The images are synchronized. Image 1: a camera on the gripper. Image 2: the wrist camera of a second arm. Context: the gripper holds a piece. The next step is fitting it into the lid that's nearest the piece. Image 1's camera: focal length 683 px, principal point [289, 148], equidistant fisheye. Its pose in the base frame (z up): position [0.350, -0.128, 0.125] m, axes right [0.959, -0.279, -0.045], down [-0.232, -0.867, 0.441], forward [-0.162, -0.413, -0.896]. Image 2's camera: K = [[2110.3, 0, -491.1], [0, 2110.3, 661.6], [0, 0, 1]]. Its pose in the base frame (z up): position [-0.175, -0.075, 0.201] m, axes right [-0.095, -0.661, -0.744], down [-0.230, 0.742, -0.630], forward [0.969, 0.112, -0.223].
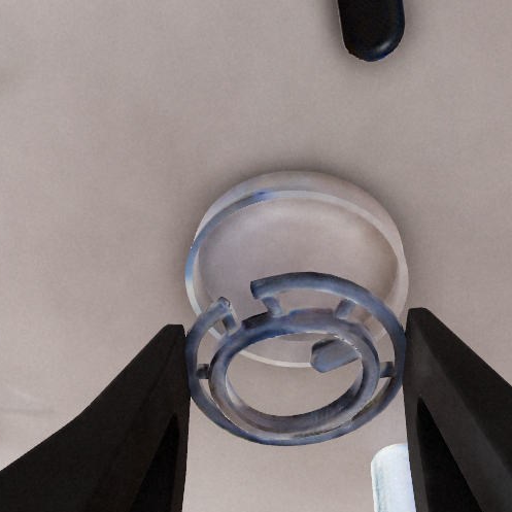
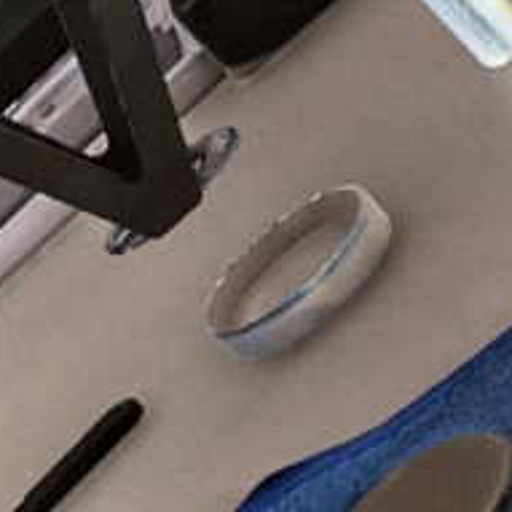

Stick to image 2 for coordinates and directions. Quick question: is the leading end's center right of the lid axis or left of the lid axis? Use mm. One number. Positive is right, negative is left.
-6.9
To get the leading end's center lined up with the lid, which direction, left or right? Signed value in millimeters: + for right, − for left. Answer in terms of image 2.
6.9
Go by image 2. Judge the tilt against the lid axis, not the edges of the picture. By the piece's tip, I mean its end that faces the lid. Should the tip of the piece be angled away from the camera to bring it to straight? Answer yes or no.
yes
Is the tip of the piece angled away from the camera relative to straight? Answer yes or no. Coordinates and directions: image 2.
no
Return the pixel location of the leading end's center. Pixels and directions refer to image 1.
[291, 362]
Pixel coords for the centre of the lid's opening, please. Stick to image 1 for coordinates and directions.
[296, 287]
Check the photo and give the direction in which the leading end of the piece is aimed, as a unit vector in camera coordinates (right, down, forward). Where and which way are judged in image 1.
[-0.01, -0.42, 0.91]
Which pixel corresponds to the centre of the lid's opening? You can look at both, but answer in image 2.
[282, 260]
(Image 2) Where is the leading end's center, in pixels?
[175, 196]
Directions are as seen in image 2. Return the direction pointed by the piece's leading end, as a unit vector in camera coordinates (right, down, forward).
[0.75, 0.64, 0.17]
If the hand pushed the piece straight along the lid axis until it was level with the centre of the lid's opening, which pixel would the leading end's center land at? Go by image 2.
[258, 280]
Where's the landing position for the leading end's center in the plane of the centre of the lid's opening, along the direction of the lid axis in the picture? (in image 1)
[297, 261]
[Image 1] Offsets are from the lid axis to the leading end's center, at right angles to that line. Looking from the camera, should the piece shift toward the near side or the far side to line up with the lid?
Far side
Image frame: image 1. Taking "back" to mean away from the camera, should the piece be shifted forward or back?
back
